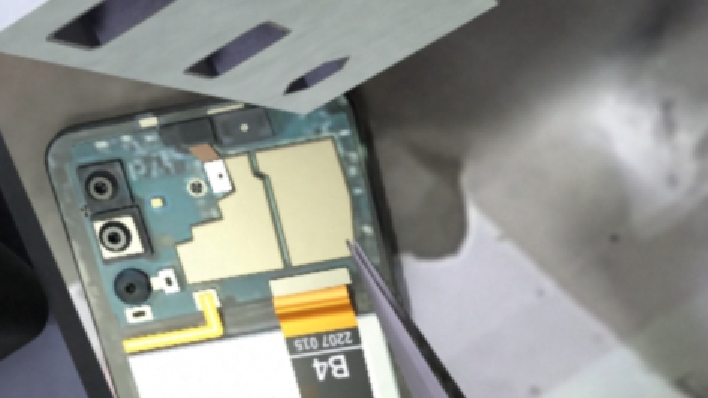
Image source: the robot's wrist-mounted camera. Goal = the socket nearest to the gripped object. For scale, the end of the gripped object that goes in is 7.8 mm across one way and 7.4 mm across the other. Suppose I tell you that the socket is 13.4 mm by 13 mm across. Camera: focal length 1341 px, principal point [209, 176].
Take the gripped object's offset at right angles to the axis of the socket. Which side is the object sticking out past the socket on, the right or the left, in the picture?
right

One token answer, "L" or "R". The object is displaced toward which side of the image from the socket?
R

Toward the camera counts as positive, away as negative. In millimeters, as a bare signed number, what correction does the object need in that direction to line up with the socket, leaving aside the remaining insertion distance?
7

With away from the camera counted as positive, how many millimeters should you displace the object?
-7 mm

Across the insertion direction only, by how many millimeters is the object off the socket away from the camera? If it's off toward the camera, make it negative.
+7 mm
